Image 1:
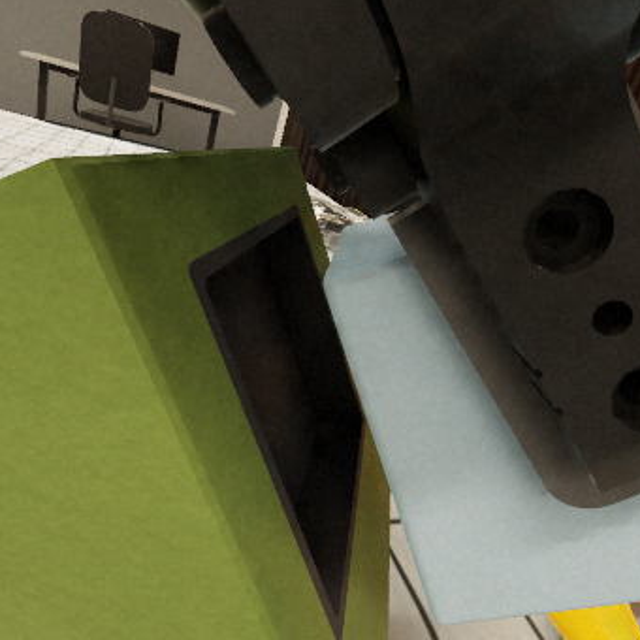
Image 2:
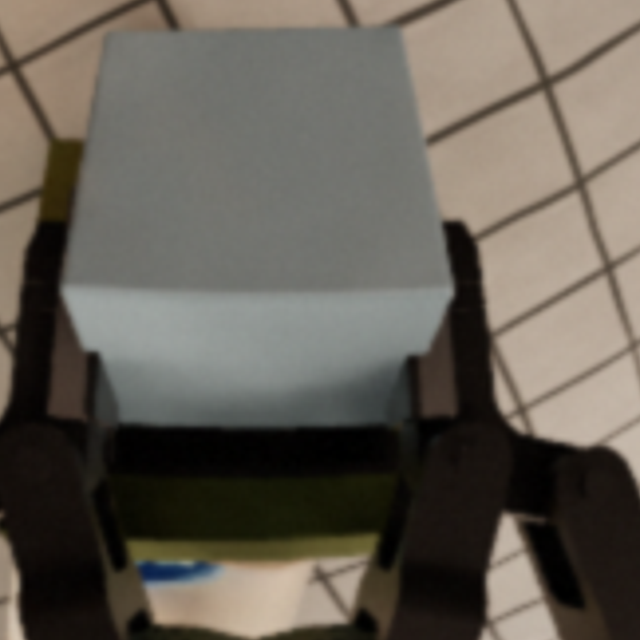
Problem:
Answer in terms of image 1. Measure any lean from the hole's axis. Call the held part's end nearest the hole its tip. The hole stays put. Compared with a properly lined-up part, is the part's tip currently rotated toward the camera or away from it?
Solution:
The tip is rotated 3.8° toward the camera.
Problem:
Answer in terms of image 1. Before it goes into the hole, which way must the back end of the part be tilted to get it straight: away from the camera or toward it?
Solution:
The back end must be tilted 3.8° toward the camera.
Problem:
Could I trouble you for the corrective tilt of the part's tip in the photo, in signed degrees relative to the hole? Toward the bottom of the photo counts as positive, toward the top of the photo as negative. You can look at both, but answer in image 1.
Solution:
-2.8°
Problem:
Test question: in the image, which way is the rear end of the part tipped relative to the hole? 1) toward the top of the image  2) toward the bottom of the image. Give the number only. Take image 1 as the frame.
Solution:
1
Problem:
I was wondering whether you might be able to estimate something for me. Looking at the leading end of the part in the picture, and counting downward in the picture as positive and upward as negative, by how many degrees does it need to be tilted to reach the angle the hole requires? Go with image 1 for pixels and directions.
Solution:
-2.8°
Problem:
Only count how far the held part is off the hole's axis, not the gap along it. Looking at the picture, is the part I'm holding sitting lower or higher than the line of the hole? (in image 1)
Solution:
lower
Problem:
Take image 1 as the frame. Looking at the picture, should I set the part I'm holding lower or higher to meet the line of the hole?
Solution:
higher
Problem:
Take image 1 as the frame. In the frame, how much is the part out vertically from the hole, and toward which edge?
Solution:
3.3 mm, toward the bottom edge
